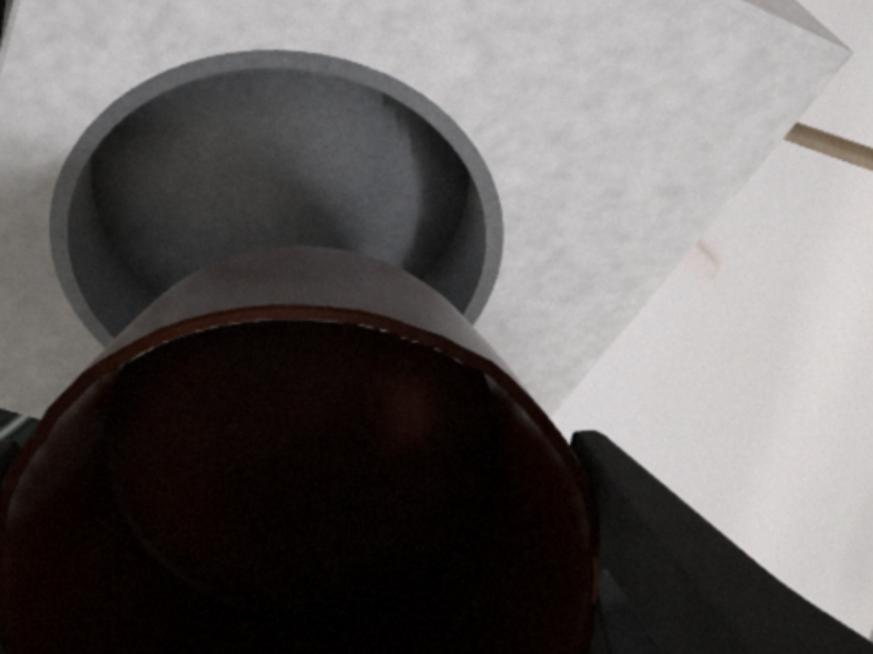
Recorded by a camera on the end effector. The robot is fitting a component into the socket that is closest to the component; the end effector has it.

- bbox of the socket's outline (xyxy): [67, 68, 486, 402]
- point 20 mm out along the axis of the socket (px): (273, 350)
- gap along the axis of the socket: 22.8 mm
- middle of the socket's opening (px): (277, 256)
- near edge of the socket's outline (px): (280, 67)

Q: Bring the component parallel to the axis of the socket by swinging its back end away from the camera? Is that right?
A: yes
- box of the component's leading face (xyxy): [97, 242, 506, 610]
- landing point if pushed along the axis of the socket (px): (303, 325)
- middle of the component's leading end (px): (302, 437)

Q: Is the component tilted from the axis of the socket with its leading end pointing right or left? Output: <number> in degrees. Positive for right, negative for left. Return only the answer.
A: 1

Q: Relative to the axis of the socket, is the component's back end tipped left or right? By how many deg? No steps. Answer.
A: 1° left
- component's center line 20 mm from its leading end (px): (299, 524)
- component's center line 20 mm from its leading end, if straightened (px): (301, 567)
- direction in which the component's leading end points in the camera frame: [0.00, -0.27, 0.96]
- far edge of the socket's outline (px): (275, 402)

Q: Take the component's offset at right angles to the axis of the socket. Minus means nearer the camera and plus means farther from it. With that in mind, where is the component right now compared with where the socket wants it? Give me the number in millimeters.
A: +13.4 mm

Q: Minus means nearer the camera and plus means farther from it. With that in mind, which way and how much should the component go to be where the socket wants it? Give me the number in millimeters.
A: -13.4 mm
